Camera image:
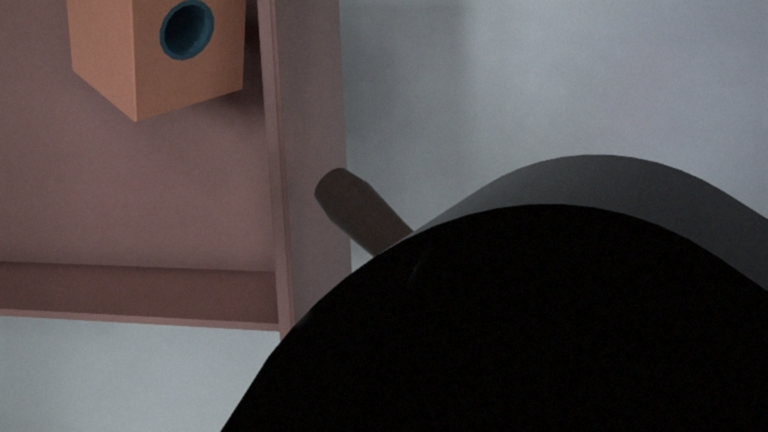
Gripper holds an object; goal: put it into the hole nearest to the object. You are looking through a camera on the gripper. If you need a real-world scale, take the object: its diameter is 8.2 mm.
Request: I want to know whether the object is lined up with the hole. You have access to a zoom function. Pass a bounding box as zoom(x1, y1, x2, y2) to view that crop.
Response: zoom(80, 0, 410, 330)
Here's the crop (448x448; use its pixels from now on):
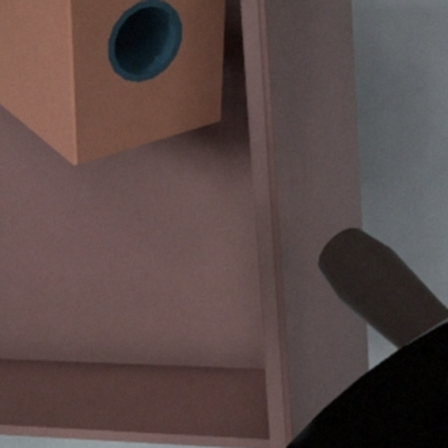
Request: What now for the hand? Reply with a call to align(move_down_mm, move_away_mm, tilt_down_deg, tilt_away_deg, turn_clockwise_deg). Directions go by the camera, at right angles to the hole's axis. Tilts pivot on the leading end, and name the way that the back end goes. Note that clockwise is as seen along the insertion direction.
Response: align(-7.0, -4.1, -6, -2, 0)
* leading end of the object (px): (341, 251)
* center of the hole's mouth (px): (145, 41)
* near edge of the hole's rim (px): (122, 23)
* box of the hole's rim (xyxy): [114, 7, 176, 74]
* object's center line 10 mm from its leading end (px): (396, 303)
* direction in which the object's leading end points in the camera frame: [-0.64, -0.59, 0.50]
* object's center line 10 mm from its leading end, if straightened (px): (400, 295)
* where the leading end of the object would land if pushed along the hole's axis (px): (134, 98)
